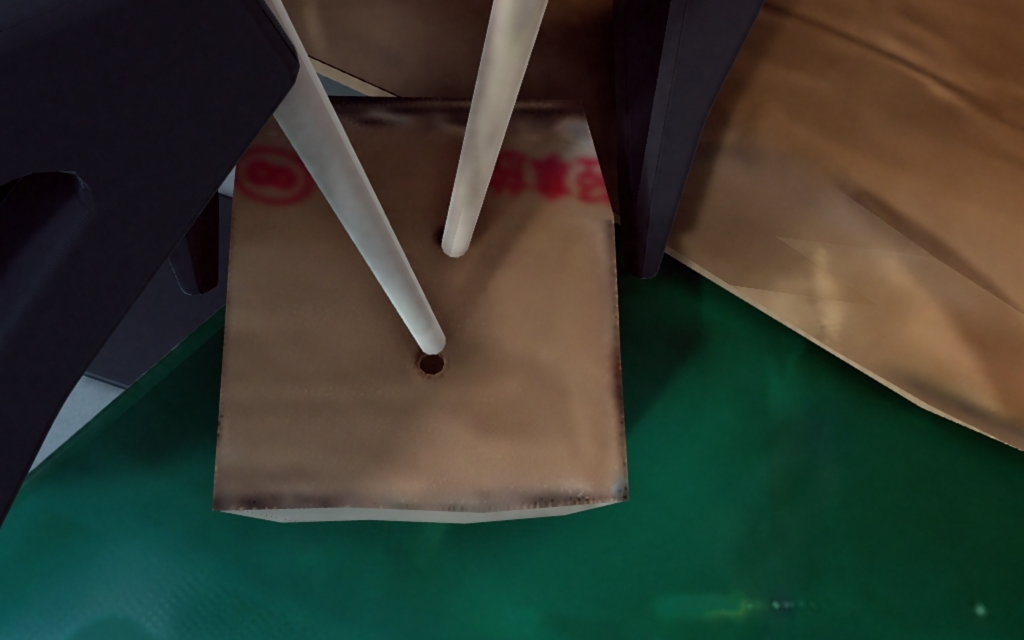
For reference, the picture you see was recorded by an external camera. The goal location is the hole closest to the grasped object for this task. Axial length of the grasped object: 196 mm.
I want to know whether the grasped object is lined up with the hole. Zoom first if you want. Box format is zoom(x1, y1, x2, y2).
zoom(360, 270, 490, 400)
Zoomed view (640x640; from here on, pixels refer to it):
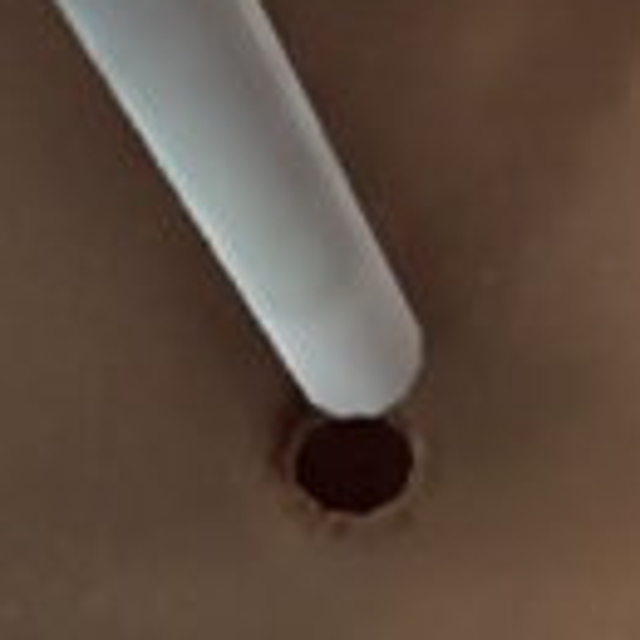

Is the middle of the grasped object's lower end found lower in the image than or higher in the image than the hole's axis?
Higher

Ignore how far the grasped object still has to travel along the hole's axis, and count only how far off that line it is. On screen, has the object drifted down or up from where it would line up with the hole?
Up

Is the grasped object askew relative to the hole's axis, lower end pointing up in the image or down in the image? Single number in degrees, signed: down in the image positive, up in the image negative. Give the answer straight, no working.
2

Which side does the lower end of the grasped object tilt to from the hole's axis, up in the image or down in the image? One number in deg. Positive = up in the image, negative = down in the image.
-2

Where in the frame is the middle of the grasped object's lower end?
[359, 357]

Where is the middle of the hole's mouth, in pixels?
[353, 453]

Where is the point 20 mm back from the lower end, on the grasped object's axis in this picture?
[274, 204]

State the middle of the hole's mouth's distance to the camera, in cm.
14.3 cm

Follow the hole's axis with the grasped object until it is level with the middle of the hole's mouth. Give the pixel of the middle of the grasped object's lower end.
[359, 362]
